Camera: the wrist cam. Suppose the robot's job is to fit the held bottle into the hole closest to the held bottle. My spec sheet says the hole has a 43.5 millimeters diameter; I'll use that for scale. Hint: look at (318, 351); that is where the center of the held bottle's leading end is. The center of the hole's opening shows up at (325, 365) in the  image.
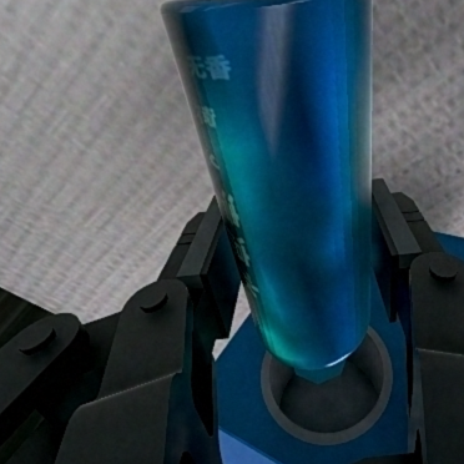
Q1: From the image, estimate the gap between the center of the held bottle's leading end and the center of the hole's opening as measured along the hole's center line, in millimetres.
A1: 2.2
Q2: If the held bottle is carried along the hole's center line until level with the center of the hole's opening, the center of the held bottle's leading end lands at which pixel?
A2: (319, 355)
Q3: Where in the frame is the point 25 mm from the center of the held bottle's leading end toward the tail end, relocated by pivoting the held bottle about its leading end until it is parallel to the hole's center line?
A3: (314, 308)
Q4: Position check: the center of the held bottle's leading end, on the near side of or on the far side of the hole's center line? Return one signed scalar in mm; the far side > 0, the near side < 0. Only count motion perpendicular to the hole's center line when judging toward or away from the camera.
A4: +4.3
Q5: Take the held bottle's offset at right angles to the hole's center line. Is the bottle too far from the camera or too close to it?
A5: Too far from the camera, by 4.3 mm.
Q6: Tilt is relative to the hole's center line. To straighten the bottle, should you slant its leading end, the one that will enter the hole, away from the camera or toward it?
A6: toward
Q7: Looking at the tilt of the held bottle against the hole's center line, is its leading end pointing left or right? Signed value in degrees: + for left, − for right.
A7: -1
